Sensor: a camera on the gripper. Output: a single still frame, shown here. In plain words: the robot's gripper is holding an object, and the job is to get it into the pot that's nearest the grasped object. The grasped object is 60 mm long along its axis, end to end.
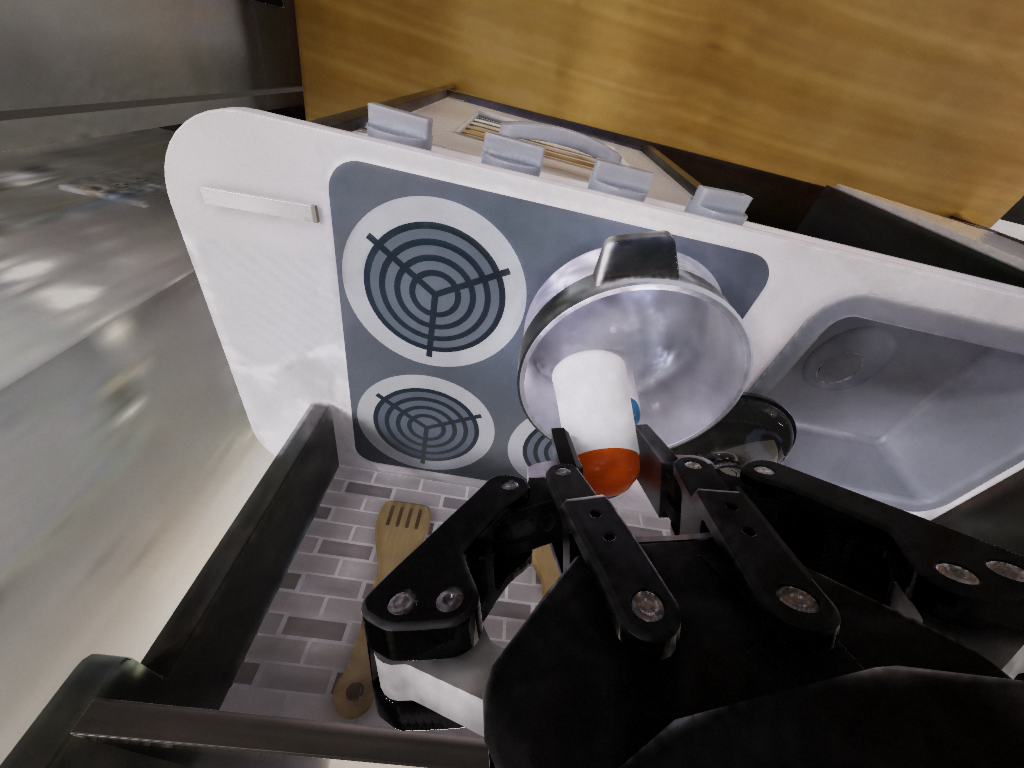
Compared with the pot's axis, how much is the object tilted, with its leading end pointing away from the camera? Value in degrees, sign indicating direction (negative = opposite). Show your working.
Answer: Leading end at [587, 367]
50 mm back along its center line: [605, 470]
If it were straight, that would be at [600, 449]
The difference has a component of 27.2 px further from the camera
At about 1.62 px/mm, that's 27.2 / 1.62 = 16.8 mm
Its tail end leans asin(16.8 / 50) = 20° that way, so its leading end points nearer to the camera
Final answer: -20

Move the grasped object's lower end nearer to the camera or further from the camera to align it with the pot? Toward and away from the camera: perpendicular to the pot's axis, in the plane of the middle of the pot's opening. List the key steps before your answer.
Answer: Leading end at [587, 367], pot at [629, 387]
Gap along the axis ≈ 16.0 mm
Pushed straight in, it lands at [584, 348]
Its miss has a component of 47.5 px nearer to the camera
Scale that way ≈ 1.47 px/mm
Offset = 47.5 / 1.47 = 32.3 mm
Final answer: further

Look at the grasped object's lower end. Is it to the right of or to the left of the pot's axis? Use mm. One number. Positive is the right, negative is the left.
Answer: -18.1

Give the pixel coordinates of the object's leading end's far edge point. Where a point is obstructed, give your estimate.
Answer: [592, 384]

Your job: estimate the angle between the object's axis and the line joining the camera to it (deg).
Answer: 58°

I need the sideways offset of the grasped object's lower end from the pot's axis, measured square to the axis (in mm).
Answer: 37.1 mm

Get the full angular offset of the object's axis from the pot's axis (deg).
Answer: 20°
